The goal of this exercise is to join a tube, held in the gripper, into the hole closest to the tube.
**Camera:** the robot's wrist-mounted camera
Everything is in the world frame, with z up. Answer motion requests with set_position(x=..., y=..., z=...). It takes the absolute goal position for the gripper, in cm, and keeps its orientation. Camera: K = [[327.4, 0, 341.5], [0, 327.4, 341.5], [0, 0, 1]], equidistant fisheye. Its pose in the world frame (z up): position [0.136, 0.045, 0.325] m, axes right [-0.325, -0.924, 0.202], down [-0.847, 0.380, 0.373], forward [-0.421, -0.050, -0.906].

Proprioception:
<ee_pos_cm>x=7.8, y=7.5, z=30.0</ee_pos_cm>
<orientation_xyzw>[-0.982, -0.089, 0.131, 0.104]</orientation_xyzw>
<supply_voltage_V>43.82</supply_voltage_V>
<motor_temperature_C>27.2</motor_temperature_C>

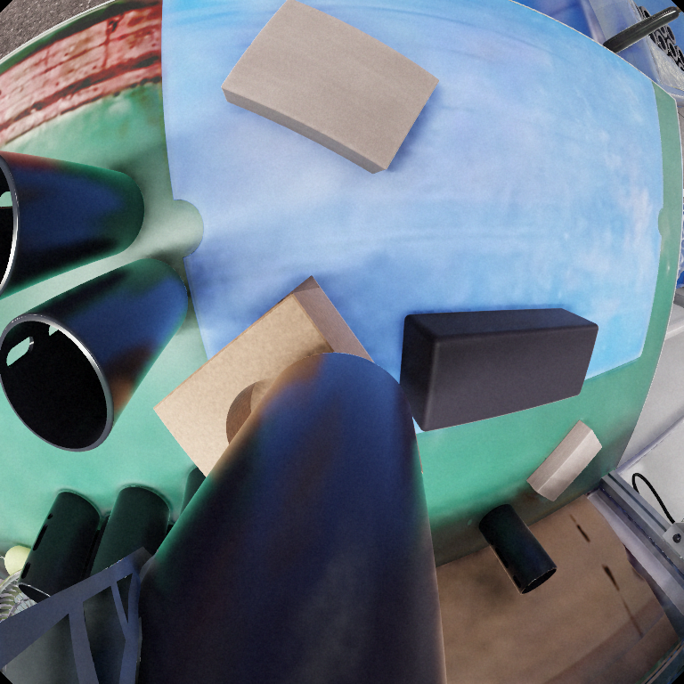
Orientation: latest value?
[-0.982, -0.089, 0.131, 0.104]
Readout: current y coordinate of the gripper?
7.5 cm
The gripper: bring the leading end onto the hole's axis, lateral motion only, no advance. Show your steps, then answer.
Now at x=7.8, y=7.5, z=30.0
Move by x=-0.6, y=2.3, z=-0.4
x: 7.8 - 0.6 = 7.2
y: 7.5 + 2.3 = 9.8
z: 30.0 - 0.4 = 29.6
So: set_position(x=7.2, y=9.8, z=29.6)
